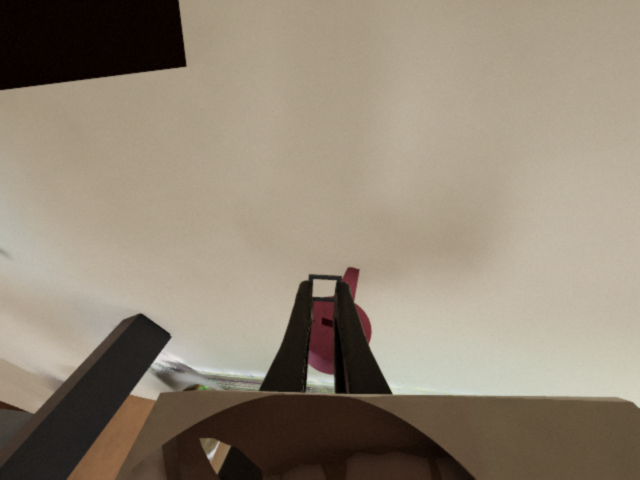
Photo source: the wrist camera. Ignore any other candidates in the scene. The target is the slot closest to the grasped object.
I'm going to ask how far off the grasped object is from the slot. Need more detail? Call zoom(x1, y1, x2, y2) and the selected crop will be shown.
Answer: zoom(270, 270, 410, 410)
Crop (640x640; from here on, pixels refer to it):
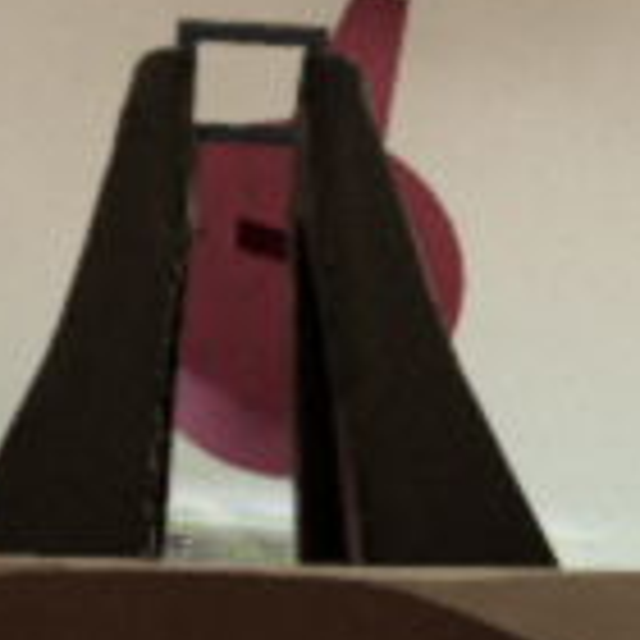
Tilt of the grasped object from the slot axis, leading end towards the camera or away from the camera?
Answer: away
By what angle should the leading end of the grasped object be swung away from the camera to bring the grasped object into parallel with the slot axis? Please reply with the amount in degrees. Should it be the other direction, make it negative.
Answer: -6
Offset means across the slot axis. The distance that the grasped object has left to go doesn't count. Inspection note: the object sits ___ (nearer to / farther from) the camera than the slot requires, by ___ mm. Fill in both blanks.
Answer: Nearer to, 11.2 mm
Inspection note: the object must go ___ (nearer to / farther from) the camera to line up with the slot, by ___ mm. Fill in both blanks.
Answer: Farther from, 11.2 mm
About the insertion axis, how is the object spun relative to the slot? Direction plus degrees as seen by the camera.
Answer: CCW 17°
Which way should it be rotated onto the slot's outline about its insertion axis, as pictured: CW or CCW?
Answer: CW
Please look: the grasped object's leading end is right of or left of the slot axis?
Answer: left
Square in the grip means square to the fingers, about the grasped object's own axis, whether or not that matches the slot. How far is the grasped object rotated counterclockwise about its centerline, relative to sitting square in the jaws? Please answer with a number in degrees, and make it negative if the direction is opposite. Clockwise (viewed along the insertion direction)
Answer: -1
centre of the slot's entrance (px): (297, 251)
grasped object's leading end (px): (241, 139)
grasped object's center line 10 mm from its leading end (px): (247, 83)
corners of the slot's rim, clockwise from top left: (237, 216), (369, 257), (361, 287), (226, 245)
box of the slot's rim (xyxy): [226, 216, 369, 287]
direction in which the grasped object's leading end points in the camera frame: [-0.05, 0.70, 0.71]
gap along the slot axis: 35.0 mm
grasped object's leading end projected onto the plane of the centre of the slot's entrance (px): (223, 322)
